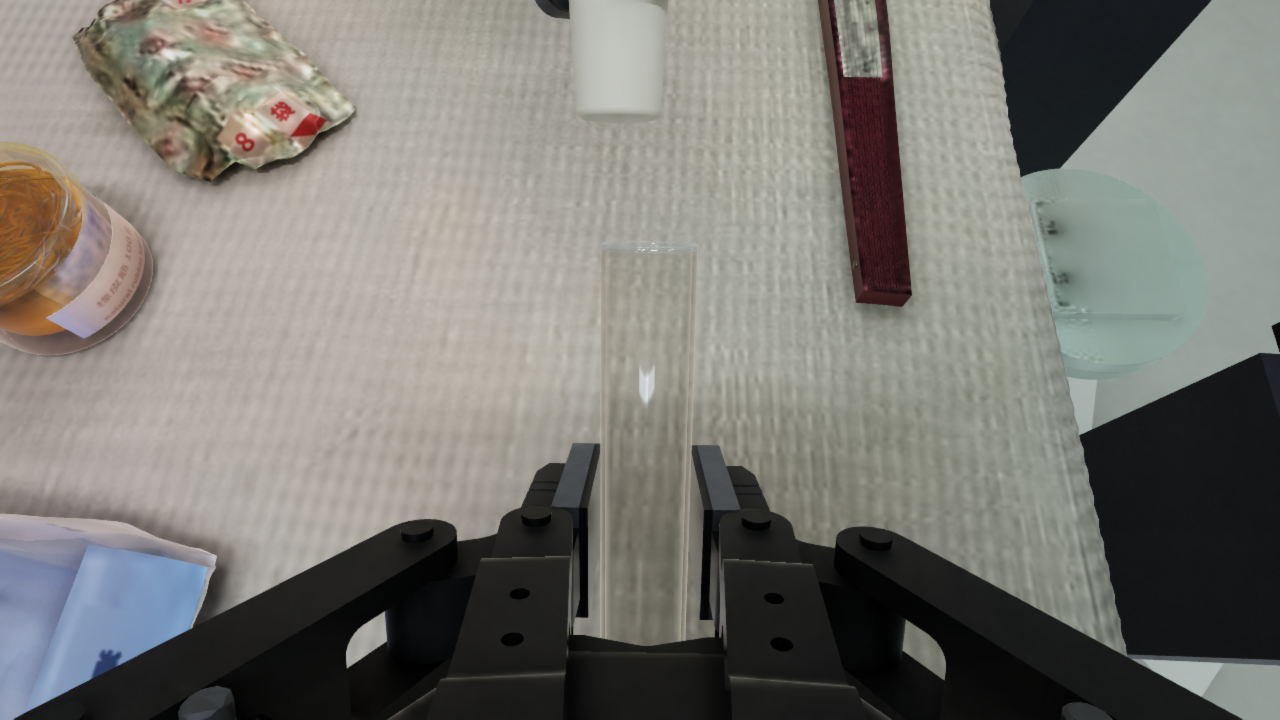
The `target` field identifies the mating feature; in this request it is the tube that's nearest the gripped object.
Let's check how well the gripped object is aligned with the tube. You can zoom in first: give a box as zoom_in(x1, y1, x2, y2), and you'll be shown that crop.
zoom_in(400, 0, 770, 370)
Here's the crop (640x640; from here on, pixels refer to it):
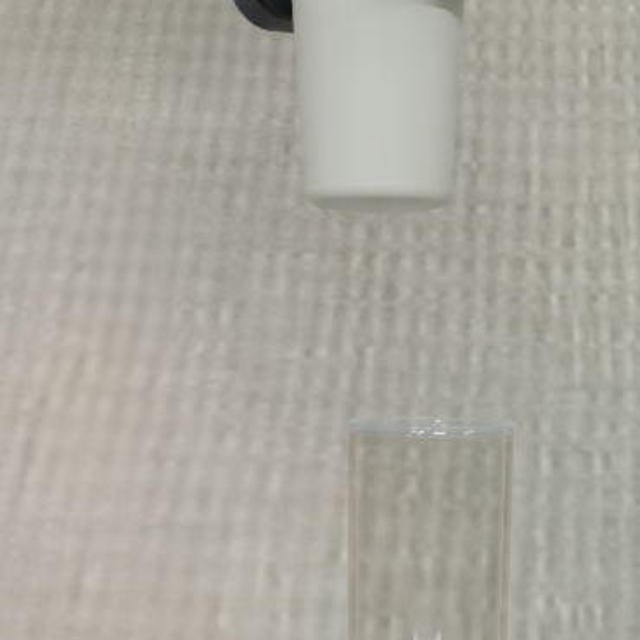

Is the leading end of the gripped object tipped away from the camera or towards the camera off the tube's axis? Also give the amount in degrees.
Towards, 0.2°

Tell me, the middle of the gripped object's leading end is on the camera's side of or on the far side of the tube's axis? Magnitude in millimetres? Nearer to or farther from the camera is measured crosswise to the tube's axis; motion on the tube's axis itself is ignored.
Can't tell exactly from this view: probably between 11.0 mm to the camera's side and 2.0 mm to the far side. I'd look again from closer, or from another side.

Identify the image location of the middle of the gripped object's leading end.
(377, 206)

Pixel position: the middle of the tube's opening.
(431, 421)

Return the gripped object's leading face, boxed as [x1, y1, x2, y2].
[304, 197, 451, 214]

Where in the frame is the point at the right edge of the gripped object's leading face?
(451, 206)

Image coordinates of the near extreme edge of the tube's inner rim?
(433, 426)

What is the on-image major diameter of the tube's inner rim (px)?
148 px

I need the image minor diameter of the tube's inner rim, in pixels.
10 px

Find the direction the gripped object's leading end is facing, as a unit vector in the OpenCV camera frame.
[-0.01, 0.97, 0.23]

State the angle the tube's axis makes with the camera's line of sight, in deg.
86.3°

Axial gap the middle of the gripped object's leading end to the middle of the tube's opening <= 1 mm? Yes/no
No

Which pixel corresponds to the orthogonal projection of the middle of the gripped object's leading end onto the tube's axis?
(435, 210)

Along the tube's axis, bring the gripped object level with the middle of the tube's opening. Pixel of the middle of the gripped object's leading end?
(376, 422)

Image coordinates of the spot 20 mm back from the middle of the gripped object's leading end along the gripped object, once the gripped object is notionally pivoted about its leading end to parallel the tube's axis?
(379, 9)

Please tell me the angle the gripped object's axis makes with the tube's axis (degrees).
0.5°
